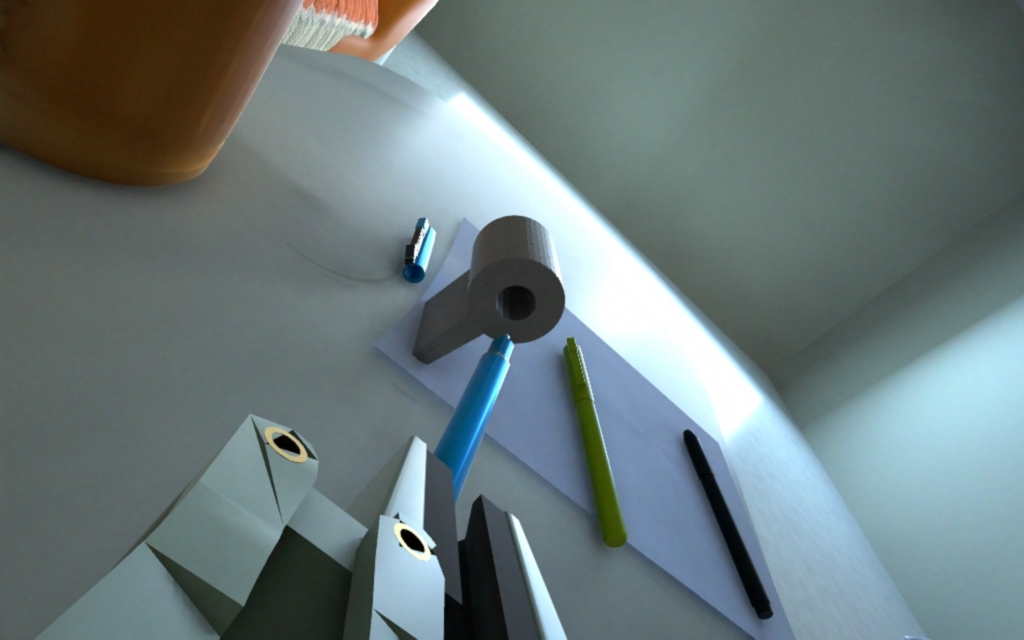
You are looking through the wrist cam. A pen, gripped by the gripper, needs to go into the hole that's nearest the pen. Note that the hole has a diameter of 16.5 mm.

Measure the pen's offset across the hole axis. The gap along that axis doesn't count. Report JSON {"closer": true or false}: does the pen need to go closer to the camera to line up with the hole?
{"closer": true}

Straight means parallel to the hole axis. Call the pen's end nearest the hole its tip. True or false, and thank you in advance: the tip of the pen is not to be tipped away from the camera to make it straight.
True

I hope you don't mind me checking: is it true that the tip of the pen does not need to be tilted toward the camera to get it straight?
No

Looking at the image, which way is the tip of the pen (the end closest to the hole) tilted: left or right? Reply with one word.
right

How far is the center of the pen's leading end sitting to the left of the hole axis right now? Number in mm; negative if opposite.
+3.9

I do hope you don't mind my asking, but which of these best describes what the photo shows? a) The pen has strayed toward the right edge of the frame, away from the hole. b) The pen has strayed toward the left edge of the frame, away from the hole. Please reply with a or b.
b

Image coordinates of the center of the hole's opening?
[516, 303]

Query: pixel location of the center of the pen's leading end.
[507, 336]

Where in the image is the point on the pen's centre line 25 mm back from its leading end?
[493, 366]

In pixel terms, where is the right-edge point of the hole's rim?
[536, 302]

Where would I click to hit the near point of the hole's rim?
[515, 285]

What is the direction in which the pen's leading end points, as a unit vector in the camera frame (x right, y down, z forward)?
[0.19, -0.42, 0.89]

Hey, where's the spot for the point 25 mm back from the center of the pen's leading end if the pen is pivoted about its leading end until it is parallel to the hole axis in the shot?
[507, 373]

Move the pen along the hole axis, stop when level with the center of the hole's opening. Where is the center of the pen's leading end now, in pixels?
[507, 321]
